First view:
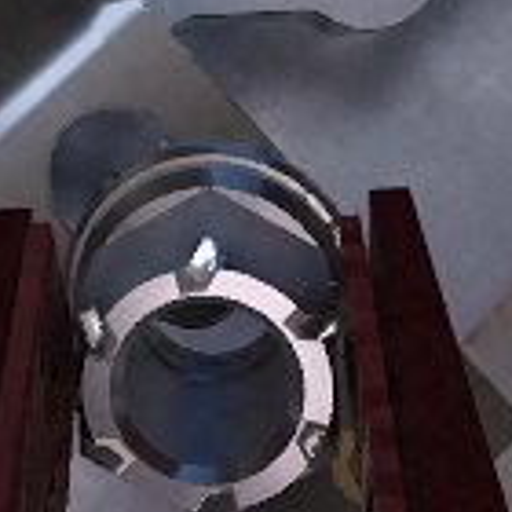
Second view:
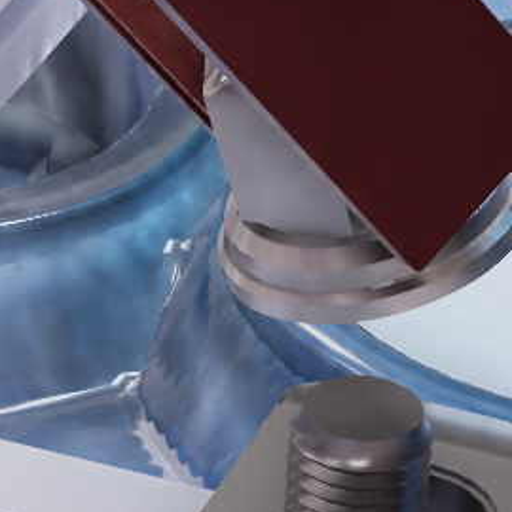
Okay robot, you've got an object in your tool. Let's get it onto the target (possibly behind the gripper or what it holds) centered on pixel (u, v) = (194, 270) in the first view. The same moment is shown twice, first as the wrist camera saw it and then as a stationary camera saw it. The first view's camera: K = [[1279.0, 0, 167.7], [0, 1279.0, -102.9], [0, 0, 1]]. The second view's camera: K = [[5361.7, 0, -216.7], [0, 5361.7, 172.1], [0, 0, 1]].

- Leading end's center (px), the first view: (212, 285)
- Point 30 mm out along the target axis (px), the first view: (219, 294)
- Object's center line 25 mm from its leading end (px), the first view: (206, 391)
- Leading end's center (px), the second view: (376, 231)
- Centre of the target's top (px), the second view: (362, 407)
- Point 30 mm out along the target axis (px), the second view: (380, 156)
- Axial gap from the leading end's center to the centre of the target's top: 21.2 mm
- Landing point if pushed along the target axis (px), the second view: (364, 408)
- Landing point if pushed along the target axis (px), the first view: (195, 269)
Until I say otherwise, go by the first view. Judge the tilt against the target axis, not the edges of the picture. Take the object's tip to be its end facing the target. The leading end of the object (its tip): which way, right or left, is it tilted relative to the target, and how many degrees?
Right, 7°
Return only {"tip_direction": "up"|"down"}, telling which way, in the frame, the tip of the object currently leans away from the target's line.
{"tip_direction": "up"}
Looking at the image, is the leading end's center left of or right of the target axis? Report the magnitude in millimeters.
Right, 0.1 mm
